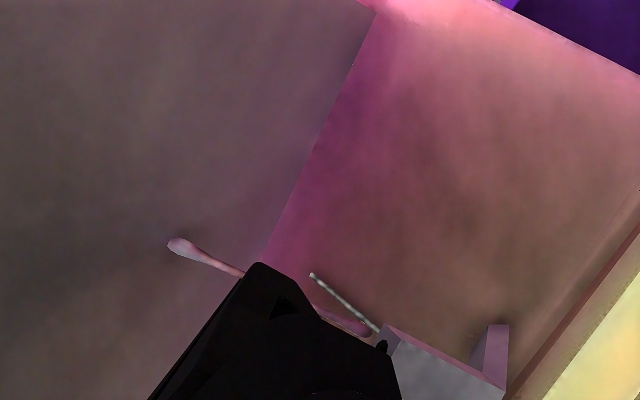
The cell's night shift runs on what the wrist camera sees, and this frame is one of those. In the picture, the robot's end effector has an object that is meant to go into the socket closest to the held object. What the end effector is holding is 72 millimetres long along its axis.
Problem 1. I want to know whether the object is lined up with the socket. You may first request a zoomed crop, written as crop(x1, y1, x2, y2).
crop(300, 280, 420, 400)
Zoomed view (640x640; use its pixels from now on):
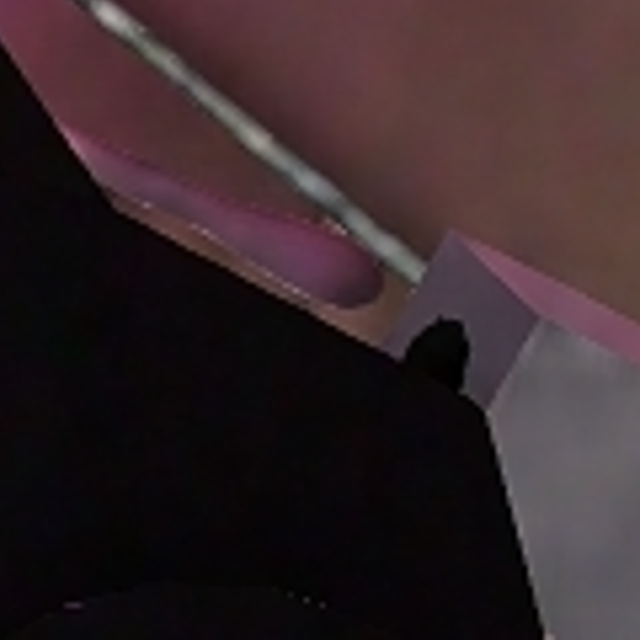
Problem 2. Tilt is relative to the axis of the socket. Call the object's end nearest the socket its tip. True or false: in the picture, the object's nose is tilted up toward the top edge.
True
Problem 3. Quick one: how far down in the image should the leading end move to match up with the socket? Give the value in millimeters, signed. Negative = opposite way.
3.4
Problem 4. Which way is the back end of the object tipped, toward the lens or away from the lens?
Toward the lens
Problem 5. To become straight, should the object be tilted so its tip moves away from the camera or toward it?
It should be tilted so its tip moves toward the camera.
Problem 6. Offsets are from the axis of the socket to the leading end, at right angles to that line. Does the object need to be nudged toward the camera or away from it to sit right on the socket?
Toward it
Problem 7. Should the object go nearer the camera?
Yes
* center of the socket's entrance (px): (427, 381)
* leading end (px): (377, 289)
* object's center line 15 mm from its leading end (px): (187, 202)
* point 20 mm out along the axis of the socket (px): (133, 236)
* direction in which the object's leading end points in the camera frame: [0.76, 0.44, 0.48]
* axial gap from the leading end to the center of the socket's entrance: 0.4 mm
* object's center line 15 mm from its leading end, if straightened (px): (168, 185)
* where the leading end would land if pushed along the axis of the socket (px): (383, 292)
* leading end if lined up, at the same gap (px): (420, 377)
